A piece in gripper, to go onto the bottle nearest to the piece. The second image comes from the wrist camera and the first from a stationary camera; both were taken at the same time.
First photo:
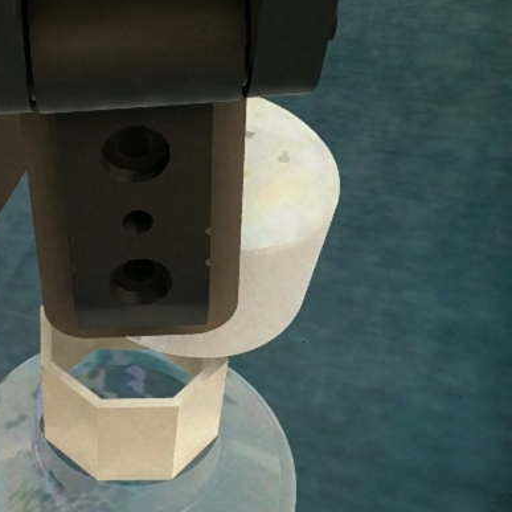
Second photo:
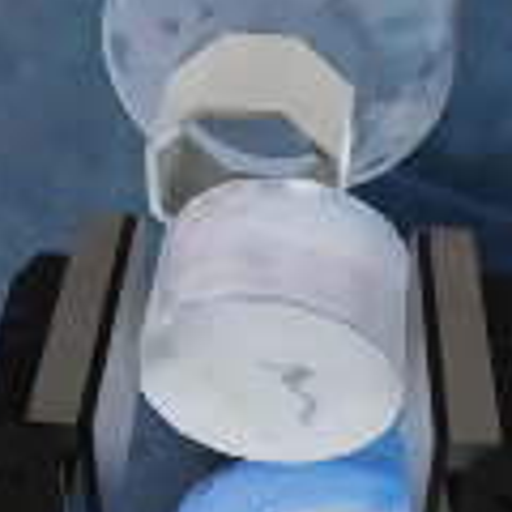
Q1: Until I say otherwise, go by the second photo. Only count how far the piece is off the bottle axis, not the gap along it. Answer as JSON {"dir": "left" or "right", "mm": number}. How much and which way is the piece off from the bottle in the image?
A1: {"dir": "right", "mm": 8.0}
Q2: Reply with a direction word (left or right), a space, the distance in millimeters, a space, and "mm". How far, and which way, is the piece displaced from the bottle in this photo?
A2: right 8.0 mm
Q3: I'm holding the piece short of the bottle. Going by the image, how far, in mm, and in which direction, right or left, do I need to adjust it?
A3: 8.0 mm, left
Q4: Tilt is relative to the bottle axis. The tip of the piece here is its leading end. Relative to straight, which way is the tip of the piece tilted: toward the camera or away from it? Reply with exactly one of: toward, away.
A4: toward
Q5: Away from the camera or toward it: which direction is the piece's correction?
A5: Toward the camera.
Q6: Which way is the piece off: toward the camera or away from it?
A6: Away from the camera, 6.6 mm.
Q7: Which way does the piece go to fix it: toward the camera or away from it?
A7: Toward the camera, 6.6 mm.
